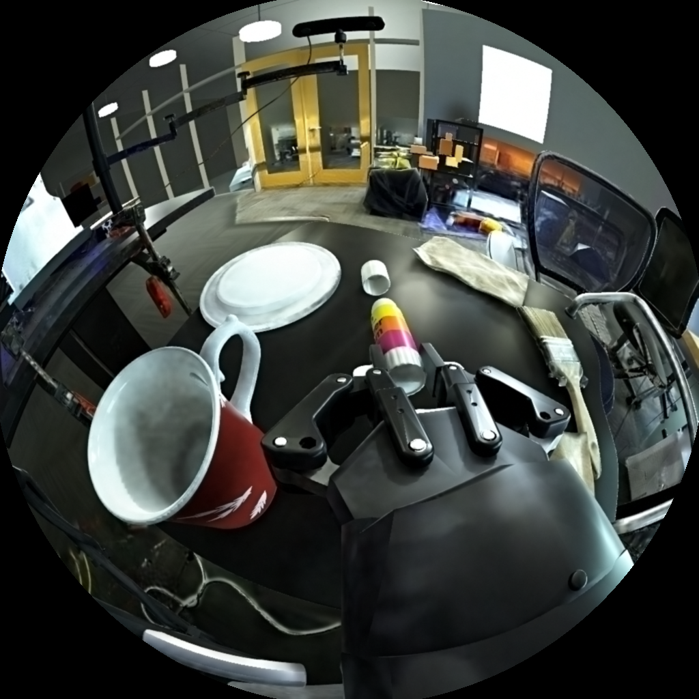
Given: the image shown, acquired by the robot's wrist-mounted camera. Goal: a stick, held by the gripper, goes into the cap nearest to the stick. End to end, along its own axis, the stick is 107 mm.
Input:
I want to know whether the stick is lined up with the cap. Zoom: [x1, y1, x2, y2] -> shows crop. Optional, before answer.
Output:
[290, 210, 460, 380]
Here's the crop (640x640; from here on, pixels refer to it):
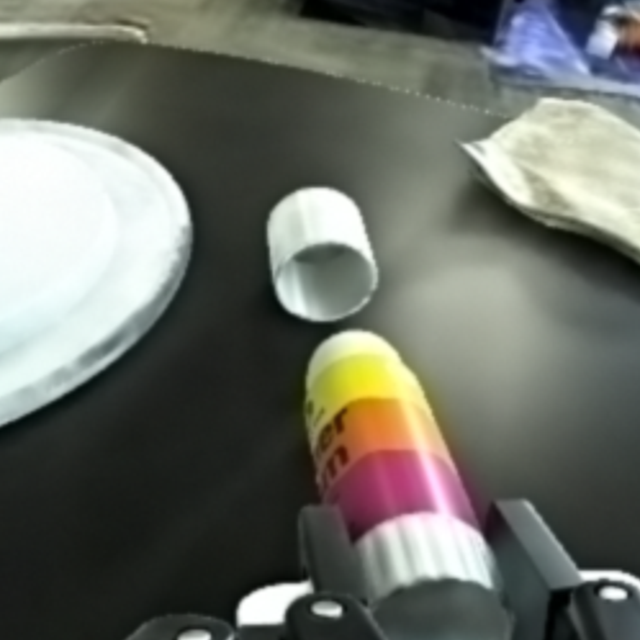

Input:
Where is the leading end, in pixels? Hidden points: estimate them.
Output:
(352, 371)

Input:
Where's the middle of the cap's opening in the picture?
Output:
(325, 281)

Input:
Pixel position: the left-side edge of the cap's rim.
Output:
(278, 291)

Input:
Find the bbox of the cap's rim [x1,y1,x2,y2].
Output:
[277, 242, 373, 318]

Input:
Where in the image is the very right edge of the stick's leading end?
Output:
(396, 361)

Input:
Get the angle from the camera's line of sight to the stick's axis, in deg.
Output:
26.7

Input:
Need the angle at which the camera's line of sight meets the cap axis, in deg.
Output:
37.6

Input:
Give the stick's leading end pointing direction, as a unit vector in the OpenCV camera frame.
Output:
[-0.02, -0.57, 0.82]

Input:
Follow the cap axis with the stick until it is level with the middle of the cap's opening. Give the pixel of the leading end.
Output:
(335, 288)

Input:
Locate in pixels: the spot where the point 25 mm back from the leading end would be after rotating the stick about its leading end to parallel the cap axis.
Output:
(366, 438)

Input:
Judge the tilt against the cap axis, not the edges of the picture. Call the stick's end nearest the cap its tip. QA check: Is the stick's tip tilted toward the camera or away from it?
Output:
The tip is tilted 16.7° away from the camera.

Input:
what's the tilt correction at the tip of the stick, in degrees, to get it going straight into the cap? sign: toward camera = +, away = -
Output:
+16.7°

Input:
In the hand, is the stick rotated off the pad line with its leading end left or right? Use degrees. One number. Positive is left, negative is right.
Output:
-0.2

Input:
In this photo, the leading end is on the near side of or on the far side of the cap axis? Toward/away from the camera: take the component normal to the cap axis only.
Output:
Far side

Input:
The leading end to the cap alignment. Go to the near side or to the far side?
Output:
Near side

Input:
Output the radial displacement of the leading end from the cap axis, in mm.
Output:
4.0
